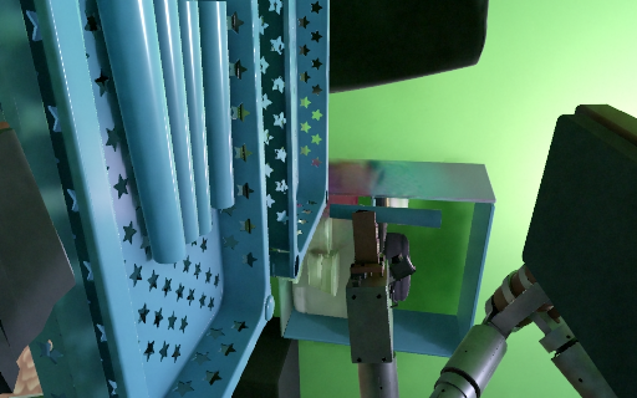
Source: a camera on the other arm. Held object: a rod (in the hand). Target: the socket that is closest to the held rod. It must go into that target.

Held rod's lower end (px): (329, 210)
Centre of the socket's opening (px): (326, 197)
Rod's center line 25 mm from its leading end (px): (350, 212)
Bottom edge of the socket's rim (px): (326, 205)
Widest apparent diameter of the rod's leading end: 14 px
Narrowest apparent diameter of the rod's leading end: 2 px
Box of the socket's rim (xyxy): [325, 189, 327, 204]
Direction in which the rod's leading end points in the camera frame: [-0.99, -0.07, 0.15]
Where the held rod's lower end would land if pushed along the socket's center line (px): (325, 210)
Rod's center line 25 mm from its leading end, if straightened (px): (350, 212)

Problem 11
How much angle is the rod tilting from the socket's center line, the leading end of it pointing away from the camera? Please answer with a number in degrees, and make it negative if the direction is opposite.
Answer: -1

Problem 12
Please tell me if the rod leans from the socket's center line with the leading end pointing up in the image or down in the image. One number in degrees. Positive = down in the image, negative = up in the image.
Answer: 0
